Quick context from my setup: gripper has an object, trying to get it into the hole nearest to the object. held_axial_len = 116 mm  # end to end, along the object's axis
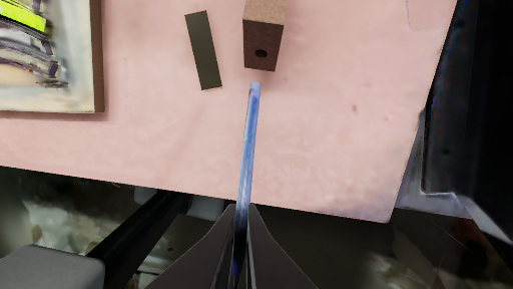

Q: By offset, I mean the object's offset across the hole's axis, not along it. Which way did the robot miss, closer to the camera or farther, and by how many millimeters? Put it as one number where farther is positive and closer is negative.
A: +3 mm
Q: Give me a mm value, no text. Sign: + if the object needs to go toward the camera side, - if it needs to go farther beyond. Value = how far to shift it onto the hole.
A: 3
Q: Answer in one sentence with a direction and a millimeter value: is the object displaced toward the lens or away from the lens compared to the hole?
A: It is displaced 3 mm away from the lens.
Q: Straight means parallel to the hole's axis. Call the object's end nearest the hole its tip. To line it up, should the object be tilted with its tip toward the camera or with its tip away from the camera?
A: Tilt it 4° with its tip toward the camera.
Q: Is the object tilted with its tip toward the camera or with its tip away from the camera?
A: It's tilted 4° with its tip away from the camera.
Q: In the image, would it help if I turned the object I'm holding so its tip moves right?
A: Yes
